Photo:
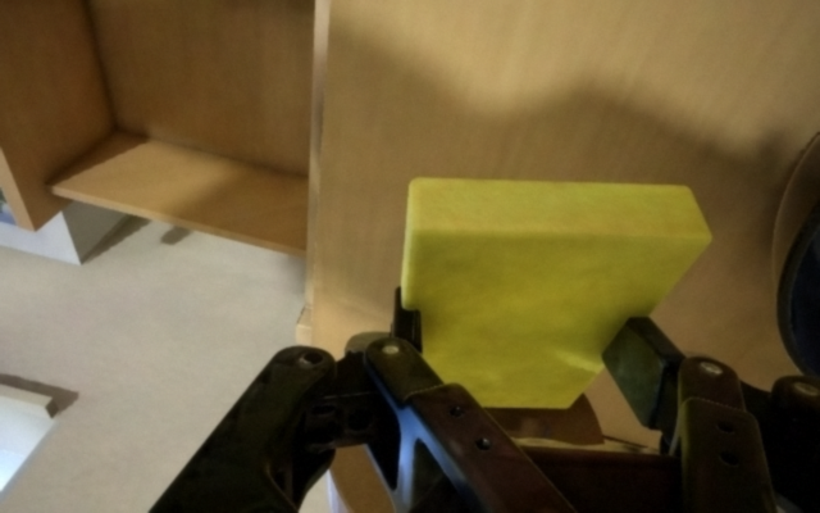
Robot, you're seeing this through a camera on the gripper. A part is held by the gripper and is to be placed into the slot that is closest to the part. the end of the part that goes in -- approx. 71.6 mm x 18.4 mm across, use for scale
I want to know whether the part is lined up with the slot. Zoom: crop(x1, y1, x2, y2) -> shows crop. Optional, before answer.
crop(250, 13, 750, 513)
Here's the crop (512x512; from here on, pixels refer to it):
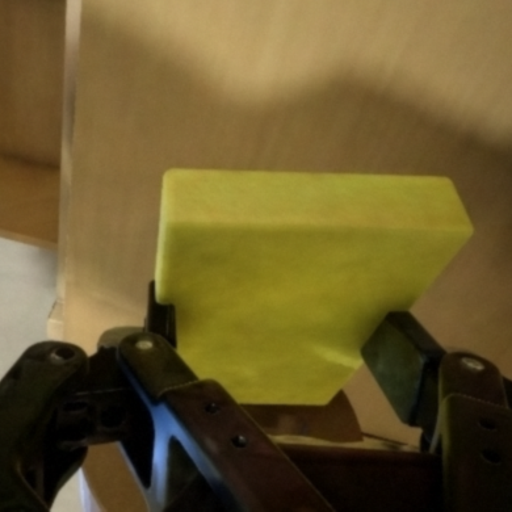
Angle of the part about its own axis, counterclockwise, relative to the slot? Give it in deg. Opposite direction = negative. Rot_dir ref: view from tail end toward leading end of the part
12.2
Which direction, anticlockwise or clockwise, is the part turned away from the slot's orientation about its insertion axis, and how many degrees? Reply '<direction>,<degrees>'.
anticlockwise,12.2
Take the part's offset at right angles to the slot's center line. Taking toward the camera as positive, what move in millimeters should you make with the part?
8 mm
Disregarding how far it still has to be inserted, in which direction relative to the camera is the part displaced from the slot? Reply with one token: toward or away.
away
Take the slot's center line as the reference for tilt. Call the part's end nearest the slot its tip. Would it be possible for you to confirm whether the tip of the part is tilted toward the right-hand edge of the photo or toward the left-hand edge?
It is tilted toward the left-hand edge.
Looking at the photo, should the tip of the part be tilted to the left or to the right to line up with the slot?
To the right.
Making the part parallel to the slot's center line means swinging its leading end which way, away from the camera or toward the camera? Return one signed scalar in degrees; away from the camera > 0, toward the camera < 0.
-12.1
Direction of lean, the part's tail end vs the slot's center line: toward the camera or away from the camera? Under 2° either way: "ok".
toward
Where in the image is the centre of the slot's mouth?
[220, 420]
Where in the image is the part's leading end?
[236, 383]
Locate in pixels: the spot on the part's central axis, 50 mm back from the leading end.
[261, 324]
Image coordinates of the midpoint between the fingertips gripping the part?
[267, 305]
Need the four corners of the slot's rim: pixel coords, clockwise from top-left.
[140, 384], [308, 418], [308, 461], [130, 423]
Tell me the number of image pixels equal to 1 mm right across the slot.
2.5
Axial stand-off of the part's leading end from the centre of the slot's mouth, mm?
17 mm
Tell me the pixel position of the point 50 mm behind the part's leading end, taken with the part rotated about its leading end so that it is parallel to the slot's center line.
[260, 298]
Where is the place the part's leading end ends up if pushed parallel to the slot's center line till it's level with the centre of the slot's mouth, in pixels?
[230, 407]
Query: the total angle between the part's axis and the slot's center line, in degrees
12.5°
